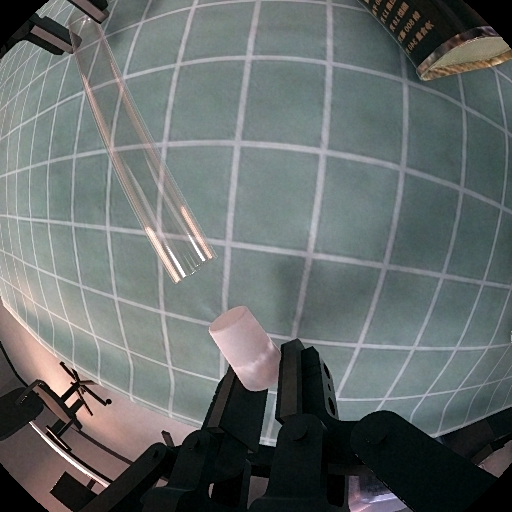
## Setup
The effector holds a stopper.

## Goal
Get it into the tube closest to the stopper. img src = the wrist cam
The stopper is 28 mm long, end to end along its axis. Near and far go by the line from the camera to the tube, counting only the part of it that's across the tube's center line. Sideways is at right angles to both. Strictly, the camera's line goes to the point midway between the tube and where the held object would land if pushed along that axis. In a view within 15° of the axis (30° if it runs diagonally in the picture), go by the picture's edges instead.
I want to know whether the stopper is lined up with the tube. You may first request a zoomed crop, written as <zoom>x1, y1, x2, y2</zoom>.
<zoom>130, 260, 290, 420</zoom>
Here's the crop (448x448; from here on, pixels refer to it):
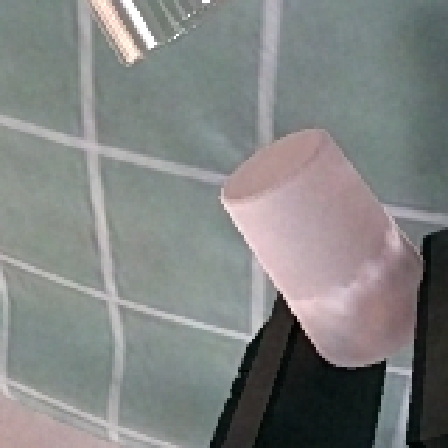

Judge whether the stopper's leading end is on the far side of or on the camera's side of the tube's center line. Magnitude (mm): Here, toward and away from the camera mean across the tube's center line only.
Can't tell exactly from this view: somewhere between 18.0 mm to the camera's side and 1.0 mm to the far side. A closer look or another angle would help.

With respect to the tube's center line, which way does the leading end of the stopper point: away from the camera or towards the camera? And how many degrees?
away, 1.1°

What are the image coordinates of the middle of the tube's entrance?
(184, 28)

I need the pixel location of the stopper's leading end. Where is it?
(271, 162)

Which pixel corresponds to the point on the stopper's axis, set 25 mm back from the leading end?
(370, 301)

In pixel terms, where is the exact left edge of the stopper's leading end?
(218, 197)

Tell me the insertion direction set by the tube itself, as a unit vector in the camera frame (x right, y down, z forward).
[-0.49, -0.86, -0.16]

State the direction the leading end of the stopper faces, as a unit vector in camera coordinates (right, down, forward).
[-0.50, -0.86, -0.15]

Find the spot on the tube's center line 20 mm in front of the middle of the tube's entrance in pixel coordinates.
(259, 147)

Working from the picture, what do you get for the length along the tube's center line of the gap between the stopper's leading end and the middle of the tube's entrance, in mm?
18.7 mm

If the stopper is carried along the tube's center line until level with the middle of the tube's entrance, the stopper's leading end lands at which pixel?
(190, 34)
